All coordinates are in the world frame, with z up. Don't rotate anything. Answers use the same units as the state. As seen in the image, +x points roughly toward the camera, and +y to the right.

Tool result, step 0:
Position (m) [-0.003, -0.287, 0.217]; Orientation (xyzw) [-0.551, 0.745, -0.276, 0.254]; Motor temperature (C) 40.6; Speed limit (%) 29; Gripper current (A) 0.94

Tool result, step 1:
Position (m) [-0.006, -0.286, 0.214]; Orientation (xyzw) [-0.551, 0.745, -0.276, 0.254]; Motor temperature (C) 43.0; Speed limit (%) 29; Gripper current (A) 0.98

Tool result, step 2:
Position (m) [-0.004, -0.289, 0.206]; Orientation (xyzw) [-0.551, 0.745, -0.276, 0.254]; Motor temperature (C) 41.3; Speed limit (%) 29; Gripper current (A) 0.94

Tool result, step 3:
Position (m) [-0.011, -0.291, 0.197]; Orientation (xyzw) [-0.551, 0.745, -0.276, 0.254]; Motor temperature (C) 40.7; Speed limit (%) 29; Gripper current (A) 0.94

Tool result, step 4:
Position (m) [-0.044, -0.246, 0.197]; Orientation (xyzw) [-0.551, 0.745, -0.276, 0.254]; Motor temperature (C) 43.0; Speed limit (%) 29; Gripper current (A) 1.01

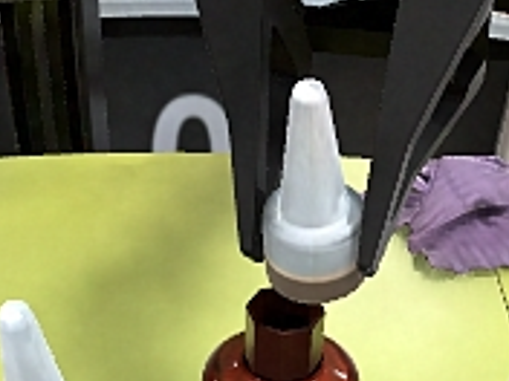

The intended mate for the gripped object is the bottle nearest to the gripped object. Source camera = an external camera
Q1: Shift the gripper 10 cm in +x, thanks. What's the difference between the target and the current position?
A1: [0.100, 0.000, 0.000]
